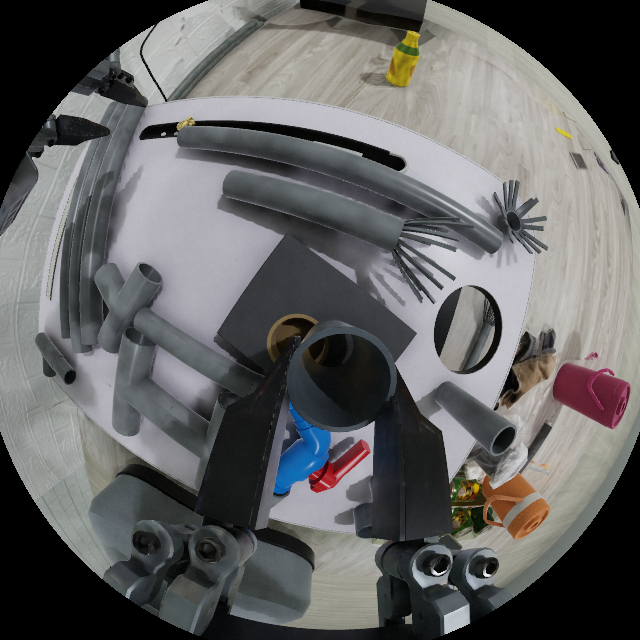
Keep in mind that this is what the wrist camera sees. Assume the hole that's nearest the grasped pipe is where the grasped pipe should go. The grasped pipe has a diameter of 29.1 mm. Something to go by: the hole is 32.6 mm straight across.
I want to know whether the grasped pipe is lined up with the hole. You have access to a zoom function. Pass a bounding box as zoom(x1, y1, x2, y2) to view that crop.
zoom(240, 310, 420, 490)
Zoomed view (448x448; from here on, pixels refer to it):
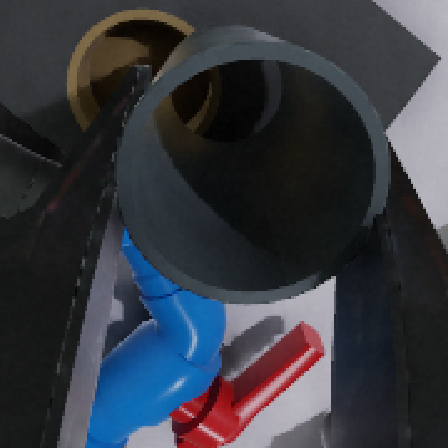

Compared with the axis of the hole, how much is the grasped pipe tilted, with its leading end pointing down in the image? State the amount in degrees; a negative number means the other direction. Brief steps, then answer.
Leading end at [226, 87]
50 mm back along its center line: [240, 134]
If it were straight, that would be at [237, 154]
The difference has a component of 19.6 px up in the image
At about 6.71 px/mm, that's 19.6 / 6.71 = 2.9 mm
Its back end leans asin(2.9 / 50) = 3° that way, so its leading end points down in the image
Answer: 3

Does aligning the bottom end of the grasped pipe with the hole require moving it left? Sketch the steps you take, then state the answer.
Leading end at [226, 87], hole at [142, 87]
Gap along the axis ≈ 7.1 mm
Pushed straight in, it lands at [225, 81]
Its miss has a component of 82.7 px right
Scale that way ≈ 4.18 px/mm
Offset = 82.7 / 4.18 = 19.8 mm
Answer: Yes

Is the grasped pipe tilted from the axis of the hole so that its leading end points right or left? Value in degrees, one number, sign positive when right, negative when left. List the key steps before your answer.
Leading end at [226, 87]
50 mm back along its center line: [240, 134]
If it were straight, that would be at [237, 154]
The difference has a component of 3.1 px right
At about 7.04 px/mm, that's 3.1 / 7.04 = 0.4 mm
Its back end leans asin(0.4 / 50) = 0° that way
Answer: 0
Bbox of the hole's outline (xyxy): [76, 19, 210, 152]
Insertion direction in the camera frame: [0.01, -0.09, 1.00]
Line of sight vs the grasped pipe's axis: 8°
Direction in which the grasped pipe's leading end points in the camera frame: [0.01, -0.03, 1.00]
